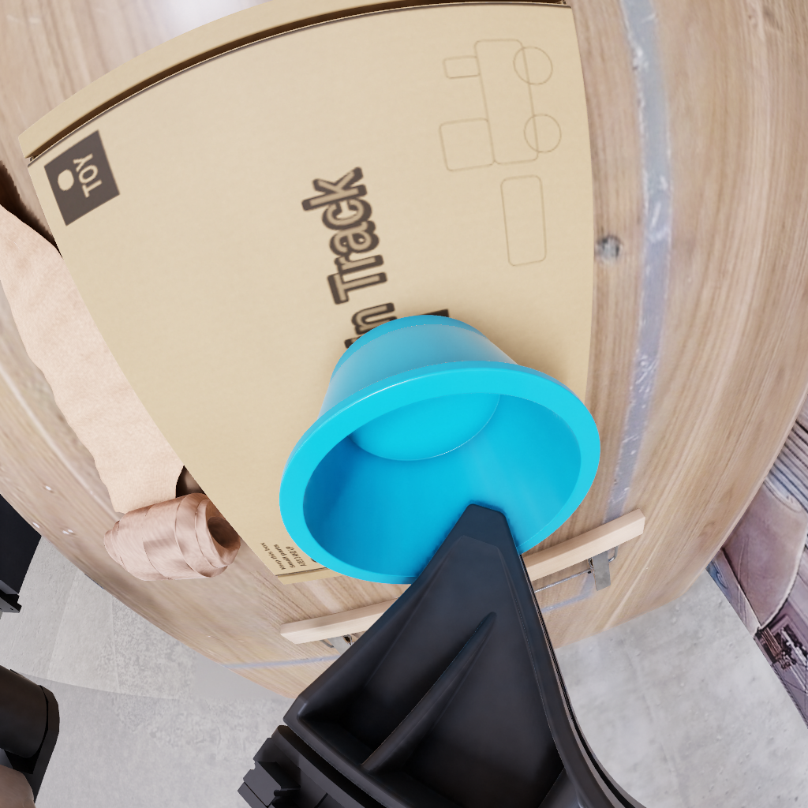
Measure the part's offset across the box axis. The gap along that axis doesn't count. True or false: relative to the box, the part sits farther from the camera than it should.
True
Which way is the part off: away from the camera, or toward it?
away
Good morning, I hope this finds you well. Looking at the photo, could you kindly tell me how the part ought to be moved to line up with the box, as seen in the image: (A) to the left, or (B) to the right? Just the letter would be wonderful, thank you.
A
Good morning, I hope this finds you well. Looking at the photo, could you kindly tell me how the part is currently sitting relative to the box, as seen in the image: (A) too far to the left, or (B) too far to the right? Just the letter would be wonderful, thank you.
B
